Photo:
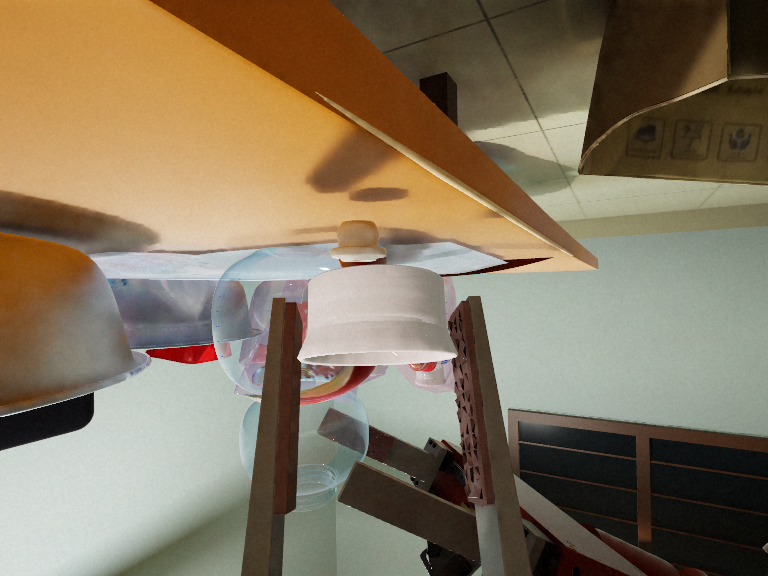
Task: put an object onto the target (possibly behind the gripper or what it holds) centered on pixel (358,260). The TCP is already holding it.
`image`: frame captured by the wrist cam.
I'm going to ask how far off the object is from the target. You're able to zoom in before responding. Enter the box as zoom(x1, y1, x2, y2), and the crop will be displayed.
zoom(290, 170, 530, 410)
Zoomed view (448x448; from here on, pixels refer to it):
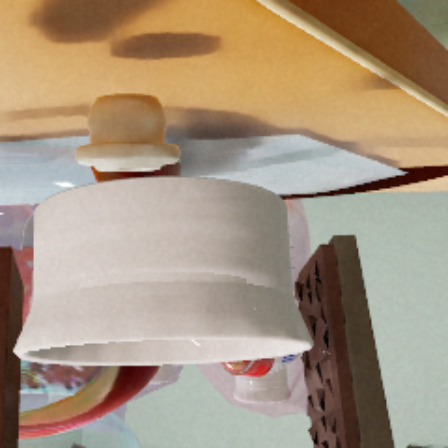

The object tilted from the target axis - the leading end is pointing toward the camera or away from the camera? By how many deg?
Away, 13.8°

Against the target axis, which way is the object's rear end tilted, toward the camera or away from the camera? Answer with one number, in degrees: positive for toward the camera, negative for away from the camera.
13.8

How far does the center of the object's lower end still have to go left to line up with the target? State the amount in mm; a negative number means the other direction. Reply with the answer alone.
5.3

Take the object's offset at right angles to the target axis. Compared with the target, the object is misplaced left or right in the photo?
Right

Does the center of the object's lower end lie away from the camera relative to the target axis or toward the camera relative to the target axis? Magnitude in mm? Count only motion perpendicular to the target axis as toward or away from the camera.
Hard to tell from this view: probably between 1.0 mm toward and 16.0 mm away. I'd look again from closer, or from another side.

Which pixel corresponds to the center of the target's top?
(127, 169)

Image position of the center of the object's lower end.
(160, 213)

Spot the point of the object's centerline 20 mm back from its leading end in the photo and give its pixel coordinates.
(164, 333)

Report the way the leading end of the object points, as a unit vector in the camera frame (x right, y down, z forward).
[-0.03, -0.97, 0.25]

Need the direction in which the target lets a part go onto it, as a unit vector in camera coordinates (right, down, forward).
[-0.02, -1.00, 0.01]

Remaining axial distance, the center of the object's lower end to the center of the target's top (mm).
7.2 mm

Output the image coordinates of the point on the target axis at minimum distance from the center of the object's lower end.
(128, 213)

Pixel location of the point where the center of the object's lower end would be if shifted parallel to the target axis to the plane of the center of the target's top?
(160, 170)
